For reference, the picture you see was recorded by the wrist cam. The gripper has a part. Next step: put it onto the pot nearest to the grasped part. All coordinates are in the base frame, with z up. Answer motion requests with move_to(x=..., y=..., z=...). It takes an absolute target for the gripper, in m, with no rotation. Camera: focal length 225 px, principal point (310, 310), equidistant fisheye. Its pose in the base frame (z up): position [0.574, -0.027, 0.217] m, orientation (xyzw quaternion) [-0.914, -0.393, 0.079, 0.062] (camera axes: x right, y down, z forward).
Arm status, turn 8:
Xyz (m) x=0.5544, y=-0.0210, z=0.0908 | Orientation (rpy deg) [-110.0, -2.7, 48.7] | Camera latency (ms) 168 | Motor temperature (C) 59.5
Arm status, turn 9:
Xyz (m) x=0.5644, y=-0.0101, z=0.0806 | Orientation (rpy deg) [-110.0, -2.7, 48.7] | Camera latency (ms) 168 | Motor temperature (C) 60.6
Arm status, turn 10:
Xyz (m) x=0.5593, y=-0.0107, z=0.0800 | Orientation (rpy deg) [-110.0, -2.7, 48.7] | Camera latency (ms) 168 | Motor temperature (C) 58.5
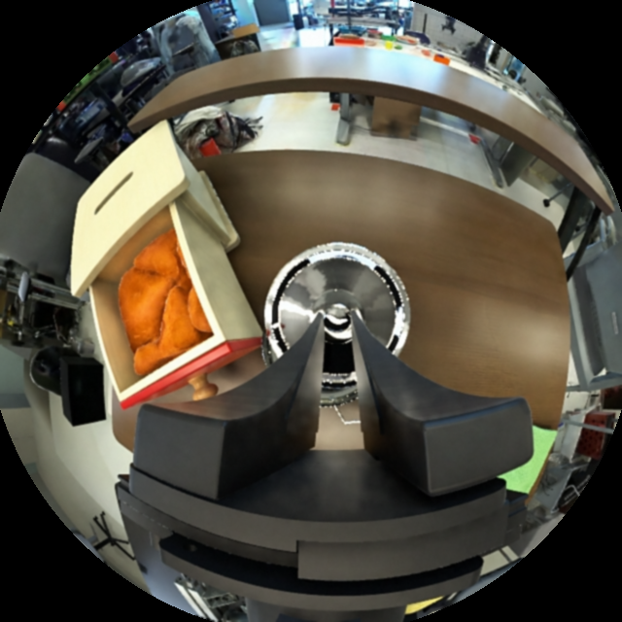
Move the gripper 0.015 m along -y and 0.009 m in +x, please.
move_to(x=0.5683, y=-0.0257, z=0.0800)

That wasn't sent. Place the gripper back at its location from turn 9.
move_to(x=0.5644, y=-0.0101, z=0.0806)
